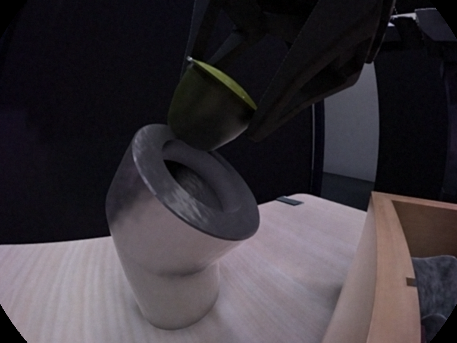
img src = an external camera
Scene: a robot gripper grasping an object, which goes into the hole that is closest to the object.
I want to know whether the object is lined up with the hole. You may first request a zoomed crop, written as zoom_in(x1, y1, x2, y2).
zoom_in(90, 0, 310, 220)
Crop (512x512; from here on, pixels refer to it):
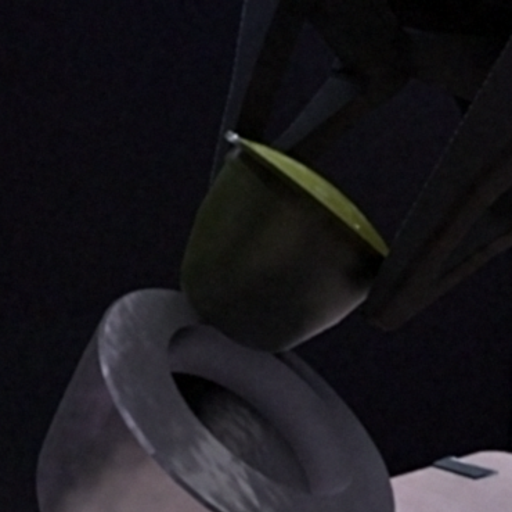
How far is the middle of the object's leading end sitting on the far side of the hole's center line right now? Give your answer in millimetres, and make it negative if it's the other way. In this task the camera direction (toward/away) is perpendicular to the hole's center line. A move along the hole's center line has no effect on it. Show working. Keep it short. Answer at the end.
Leading end at (227, 316), hole at (268, 401)
Gap along the axis ≈ 0.3 mm
Pushed straight in, it lands at (227, 317)
Its miss has a component of 39.2 px to the far side
Scale that way ≈ 1.71 px/mm
Offset = 39.2 / 1.71 = 22.9 mm
Answer: 22.9
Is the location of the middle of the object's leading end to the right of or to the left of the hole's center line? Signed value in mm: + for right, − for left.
-18.4
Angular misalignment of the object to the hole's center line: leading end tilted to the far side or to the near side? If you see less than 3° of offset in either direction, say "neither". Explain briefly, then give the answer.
If it were straight, the object would be seen about 71° from end-on
It's seen about 71° from end-on
Its rear end leans 71 - 71 = 0°
Answer: neither
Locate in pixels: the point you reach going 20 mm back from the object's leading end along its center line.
(279, 252)
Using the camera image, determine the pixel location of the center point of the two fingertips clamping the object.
(289, 258)
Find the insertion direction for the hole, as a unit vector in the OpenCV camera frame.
[-0.64, 0.69, 0.34]
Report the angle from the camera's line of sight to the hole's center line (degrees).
65°
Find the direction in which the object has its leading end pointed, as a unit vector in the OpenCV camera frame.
[-0.65, 0.69, 0.32]
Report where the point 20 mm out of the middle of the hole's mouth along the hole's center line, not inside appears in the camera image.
(334, 325)
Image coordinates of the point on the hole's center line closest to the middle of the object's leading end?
(269, 399)
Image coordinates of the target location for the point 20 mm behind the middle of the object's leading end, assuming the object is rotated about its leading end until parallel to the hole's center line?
(278, 252)
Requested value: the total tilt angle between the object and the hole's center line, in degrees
1°
